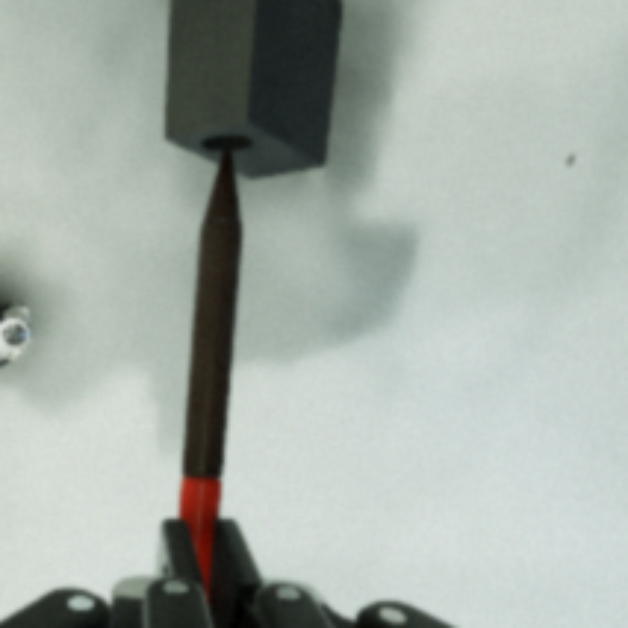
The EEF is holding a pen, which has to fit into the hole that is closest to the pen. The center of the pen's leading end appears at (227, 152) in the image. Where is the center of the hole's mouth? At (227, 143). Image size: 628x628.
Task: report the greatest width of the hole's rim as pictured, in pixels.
52
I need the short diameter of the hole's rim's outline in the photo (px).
16
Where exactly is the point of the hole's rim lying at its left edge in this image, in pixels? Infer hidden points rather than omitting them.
(201, 144)
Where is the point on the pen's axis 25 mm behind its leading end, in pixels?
(218, 267)
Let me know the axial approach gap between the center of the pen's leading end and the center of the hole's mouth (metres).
0.0008
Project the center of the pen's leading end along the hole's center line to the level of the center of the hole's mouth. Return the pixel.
(227, 148)
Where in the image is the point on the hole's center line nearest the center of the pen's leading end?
(227, 147)
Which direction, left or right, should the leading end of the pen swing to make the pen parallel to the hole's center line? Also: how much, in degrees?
1° left
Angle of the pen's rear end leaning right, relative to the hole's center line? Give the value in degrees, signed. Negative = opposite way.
-1
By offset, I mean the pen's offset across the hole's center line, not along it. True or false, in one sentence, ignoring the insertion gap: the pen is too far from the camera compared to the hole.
True, it is too far from the camera.
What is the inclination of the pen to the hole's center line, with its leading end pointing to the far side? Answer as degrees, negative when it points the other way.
+9
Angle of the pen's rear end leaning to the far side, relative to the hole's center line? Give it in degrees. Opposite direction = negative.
-9
